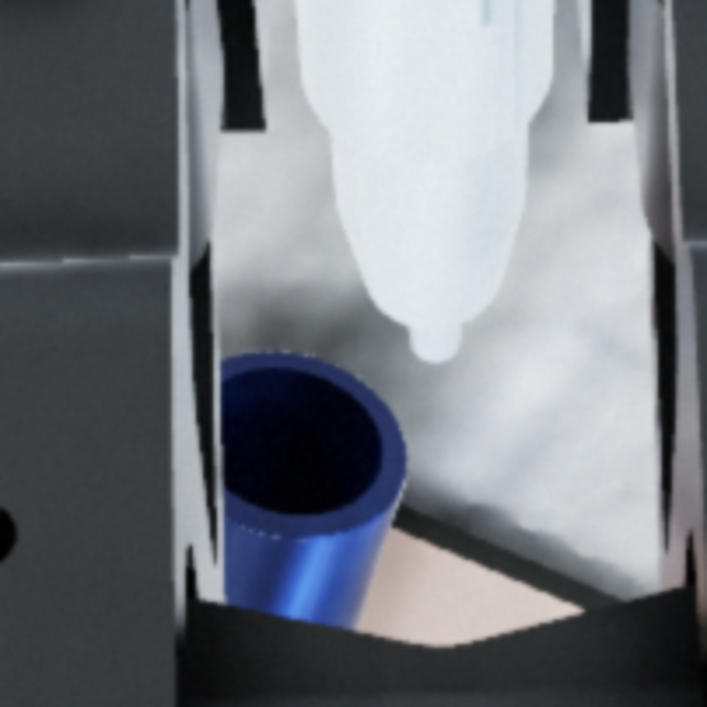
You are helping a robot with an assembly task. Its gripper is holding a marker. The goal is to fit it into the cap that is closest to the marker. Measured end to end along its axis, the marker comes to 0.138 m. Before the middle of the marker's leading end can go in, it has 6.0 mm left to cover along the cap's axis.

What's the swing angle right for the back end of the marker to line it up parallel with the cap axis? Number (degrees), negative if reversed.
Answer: 11.0
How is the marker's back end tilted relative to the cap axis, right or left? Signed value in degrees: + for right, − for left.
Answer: -11.0
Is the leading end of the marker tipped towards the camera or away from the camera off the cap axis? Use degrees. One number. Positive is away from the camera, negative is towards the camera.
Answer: 10.9
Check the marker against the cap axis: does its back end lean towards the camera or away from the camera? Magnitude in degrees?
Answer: 10.9 degrees towards
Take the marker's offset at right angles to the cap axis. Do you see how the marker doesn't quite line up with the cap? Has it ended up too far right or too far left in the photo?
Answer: It's ended up too far right.
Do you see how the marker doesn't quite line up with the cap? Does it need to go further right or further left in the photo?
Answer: It needs to go further left.
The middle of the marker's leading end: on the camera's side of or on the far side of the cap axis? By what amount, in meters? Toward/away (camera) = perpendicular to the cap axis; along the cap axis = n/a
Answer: 0.0055 m to the far side
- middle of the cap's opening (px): [288, 440]
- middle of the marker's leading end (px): [435, 342]
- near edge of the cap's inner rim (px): [266, 510]
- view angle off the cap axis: 42.1 degrees
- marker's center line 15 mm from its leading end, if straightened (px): [489, 168]
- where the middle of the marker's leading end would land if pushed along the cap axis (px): [414, 407]
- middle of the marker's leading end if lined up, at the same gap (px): [306, 374]
